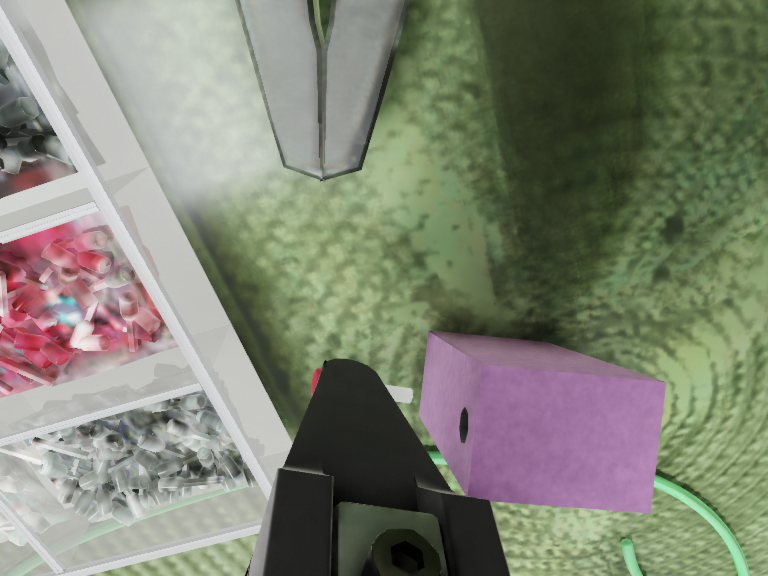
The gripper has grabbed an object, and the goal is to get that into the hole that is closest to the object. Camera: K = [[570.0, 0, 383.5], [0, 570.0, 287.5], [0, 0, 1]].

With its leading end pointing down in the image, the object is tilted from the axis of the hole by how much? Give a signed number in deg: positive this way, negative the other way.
3

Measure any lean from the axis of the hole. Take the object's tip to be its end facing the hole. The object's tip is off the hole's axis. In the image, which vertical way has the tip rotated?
Down

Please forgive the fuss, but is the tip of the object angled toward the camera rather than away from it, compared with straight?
No

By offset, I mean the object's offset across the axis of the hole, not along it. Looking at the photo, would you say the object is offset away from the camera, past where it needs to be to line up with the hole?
Yes

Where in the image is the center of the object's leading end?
(410, 396)

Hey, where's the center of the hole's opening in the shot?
(463, 425)

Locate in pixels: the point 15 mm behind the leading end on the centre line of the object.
(316, 383)

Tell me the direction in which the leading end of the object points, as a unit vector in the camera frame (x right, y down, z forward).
[0.94, 0.19, 0.28]

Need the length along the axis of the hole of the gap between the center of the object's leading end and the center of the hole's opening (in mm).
8.1 mm

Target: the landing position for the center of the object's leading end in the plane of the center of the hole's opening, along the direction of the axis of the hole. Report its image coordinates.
(461, 401)
